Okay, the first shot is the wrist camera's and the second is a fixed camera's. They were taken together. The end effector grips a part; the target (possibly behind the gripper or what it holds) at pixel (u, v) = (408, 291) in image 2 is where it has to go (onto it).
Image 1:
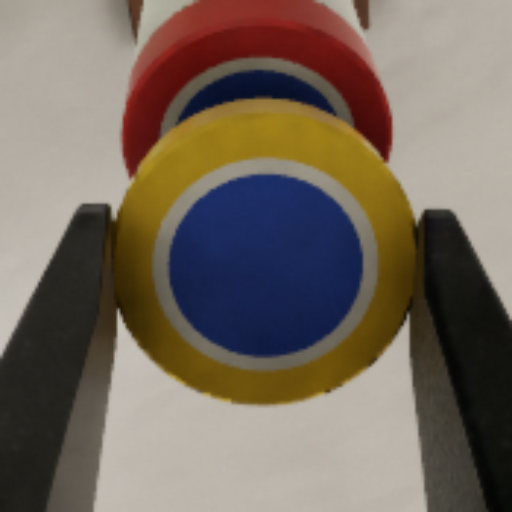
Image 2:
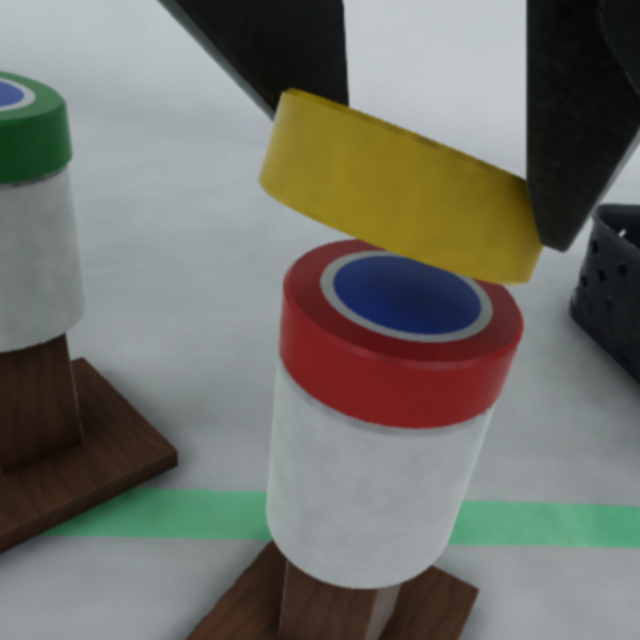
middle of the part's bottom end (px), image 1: [262, 238]
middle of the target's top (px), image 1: [258, 145]
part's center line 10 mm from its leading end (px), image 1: [265, 261]
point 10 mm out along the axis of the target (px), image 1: [261, 182]
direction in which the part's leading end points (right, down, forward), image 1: [-0.04, -0.21, 0.98]
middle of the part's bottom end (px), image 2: [398, 234]
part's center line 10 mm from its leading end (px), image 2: [421, 166]
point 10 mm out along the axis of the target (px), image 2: [420, 237]
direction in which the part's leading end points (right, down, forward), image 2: [-0.36, 0.90, 0.25]
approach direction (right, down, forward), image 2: [-0.23, 0.81, 0.55]
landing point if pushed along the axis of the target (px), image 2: [384, 308]
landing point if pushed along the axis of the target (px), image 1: [258, 189]
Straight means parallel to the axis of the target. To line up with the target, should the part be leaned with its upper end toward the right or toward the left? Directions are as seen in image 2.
Its upper end should be leaned toward the left.
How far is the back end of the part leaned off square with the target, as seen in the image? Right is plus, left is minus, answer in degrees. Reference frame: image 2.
8°
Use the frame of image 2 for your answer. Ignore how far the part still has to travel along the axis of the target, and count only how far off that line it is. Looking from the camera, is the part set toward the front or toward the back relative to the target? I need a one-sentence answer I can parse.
It is set toward the front.
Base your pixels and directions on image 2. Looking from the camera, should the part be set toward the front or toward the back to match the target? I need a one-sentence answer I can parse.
It should be set toward the back.
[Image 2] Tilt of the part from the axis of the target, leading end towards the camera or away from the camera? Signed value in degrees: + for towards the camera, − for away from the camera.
18
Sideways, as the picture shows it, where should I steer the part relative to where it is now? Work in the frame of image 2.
Further right
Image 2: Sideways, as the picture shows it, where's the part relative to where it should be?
Too far left
